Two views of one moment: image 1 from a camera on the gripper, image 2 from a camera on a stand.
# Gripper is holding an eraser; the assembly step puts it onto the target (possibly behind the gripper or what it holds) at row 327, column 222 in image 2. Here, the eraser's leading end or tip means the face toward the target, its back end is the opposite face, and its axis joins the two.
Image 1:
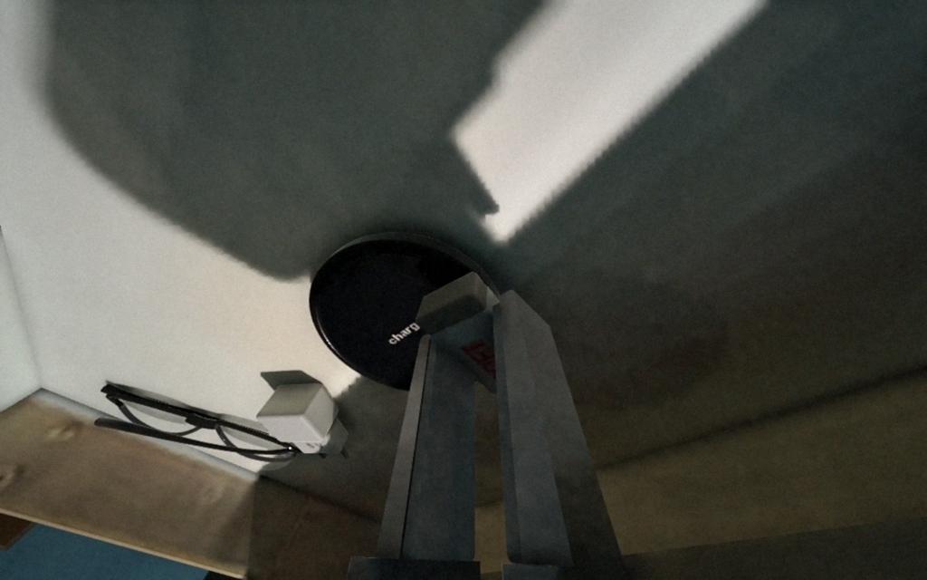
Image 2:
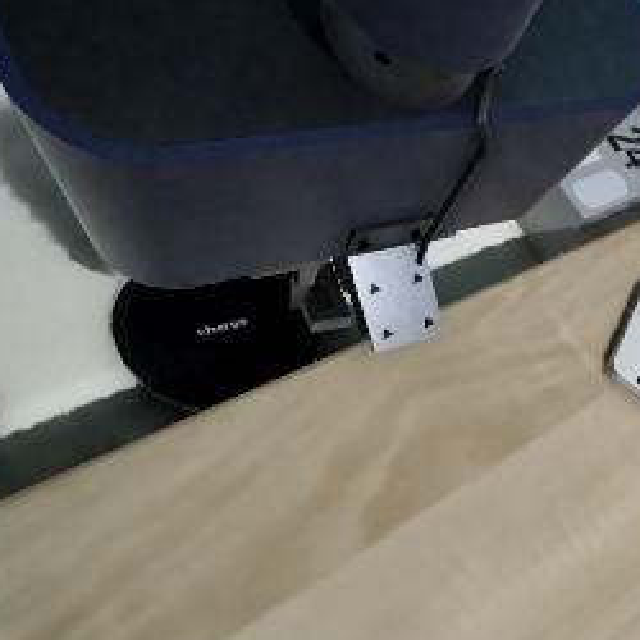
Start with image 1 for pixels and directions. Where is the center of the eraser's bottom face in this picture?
[484, 325]

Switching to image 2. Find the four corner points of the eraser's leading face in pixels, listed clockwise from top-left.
[280, 261], [321, 256], [349, 326], [309, 334]

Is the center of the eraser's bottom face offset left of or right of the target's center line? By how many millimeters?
Right, 40 mm

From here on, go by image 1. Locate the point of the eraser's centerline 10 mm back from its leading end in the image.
[482, 349]

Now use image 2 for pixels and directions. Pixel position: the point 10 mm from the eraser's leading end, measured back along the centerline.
[317, 284]

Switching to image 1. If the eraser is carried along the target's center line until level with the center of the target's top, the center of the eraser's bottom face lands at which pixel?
[486, 291]

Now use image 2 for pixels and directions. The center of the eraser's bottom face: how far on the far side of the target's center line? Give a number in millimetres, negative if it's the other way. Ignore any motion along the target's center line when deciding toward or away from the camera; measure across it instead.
15

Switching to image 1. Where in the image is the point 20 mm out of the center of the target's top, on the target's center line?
[391, 367]

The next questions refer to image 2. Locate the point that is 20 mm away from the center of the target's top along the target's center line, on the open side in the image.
[221, 306]

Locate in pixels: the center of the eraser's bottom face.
[315, 294]

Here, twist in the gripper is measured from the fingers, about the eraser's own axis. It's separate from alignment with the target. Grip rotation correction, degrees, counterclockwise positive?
+3°

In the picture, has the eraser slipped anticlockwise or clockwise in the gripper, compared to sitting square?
clockwise

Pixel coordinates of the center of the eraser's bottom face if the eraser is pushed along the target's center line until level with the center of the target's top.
[311, 313]

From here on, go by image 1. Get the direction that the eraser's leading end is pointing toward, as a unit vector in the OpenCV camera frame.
[0.10, -0.59, 0.80]

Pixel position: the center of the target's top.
[406, 332]

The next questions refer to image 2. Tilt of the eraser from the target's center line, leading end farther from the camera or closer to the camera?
Farther

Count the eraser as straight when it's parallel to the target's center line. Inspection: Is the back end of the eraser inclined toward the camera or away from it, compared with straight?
The back end is inclined 3° toward the camera.

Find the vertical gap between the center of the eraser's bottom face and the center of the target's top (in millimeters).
20 mm

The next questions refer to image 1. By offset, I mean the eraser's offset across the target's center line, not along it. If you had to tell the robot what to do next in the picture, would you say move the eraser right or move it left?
I'd say move it left.

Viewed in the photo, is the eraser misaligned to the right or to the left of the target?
Right
